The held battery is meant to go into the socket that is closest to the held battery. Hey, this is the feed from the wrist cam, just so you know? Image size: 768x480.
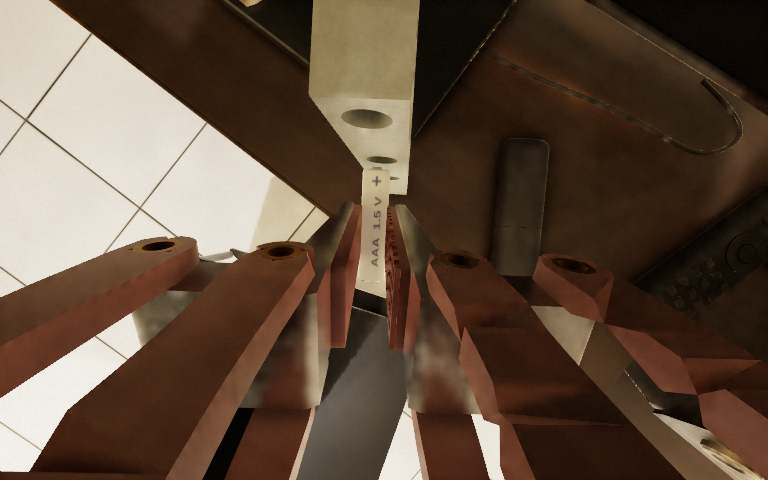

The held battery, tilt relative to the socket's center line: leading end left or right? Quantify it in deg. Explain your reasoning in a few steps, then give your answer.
Leading end at [376, 166]
30 mm back along its center line: [372, 244]
If it were straight, that would be at [371, 246]
The difference has a component of 1.1 px right
At about 2.56 px/mm, that's 1.1 / 2.56 = 0.4 mm
Its tail end leans asin(0.4 / 30) = 1° that way, so its leading end points left
=> Left, 1°

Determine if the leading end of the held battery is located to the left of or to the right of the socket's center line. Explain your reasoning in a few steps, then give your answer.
Leading end at [376, 166], socket at [381, 160]
Gap along the axis ≈ 2.9 mm
Pushed straight in, it lands at [377, 158]
Its miss has a component of 4.4 px left
Scale that way ≈ 2.65 px/mm
Offset = 4.4 / 2.65 = 1.7 mm
=> Left

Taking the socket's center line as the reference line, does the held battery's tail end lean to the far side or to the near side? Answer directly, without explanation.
Far side

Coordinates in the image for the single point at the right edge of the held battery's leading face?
[390, 167]

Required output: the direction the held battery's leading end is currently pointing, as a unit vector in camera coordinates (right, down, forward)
[0.06, -0.98, -0.20]

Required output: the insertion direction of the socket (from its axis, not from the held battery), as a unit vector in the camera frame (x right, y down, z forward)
[0.07, -1.00, -0.06]

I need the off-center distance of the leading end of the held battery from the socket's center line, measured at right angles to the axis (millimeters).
2.3 mm
